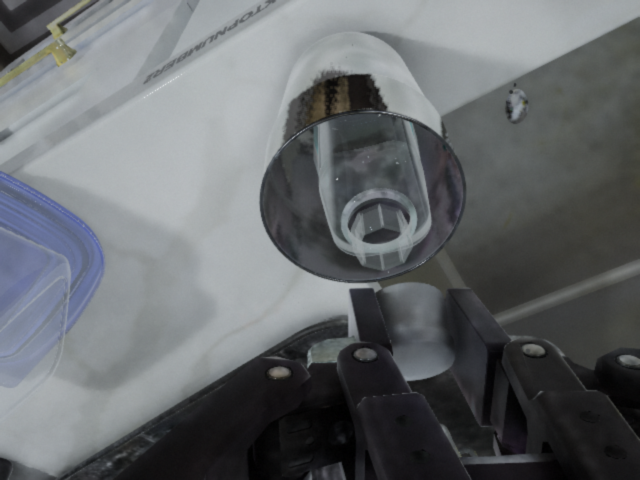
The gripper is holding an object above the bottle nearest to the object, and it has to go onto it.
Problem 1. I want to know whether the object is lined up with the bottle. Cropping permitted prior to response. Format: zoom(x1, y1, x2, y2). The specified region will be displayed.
zoom(300, 120, 530, 350)
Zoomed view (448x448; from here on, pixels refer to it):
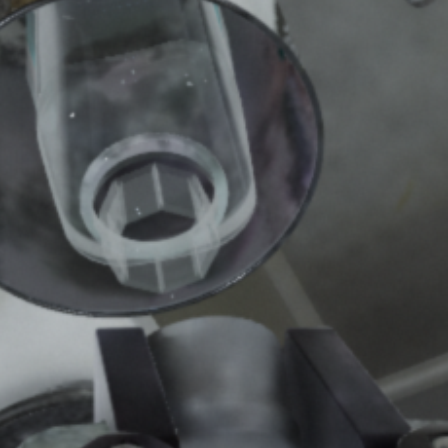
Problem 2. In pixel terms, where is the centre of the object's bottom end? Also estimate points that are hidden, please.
(203, 358)
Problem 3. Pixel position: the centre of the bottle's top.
(161, 249)
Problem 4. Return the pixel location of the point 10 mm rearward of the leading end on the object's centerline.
(213, 417)
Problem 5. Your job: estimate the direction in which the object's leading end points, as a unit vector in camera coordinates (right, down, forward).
[-0.05, -0.78, 0.63]
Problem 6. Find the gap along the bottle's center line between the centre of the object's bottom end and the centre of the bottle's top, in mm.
14.8 mm
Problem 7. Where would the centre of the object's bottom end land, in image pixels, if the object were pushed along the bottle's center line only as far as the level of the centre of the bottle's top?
(191, 294)
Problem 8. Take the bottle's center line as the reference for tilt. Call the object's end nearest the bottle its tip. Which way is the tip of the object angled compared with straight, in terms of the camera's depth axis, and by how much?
Toward the camera, 14°
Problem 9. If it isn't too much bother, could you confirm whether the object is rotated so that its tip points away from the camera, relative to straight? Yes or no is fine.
No
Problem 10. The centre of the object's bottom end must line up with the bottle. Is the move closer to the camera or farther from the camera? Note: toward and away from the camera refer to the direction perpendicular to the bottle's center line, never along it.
Closer
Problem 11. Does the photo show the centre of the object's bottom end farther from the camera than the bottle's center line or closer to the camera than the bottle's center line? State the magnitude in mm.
Farther, 10.1 mm
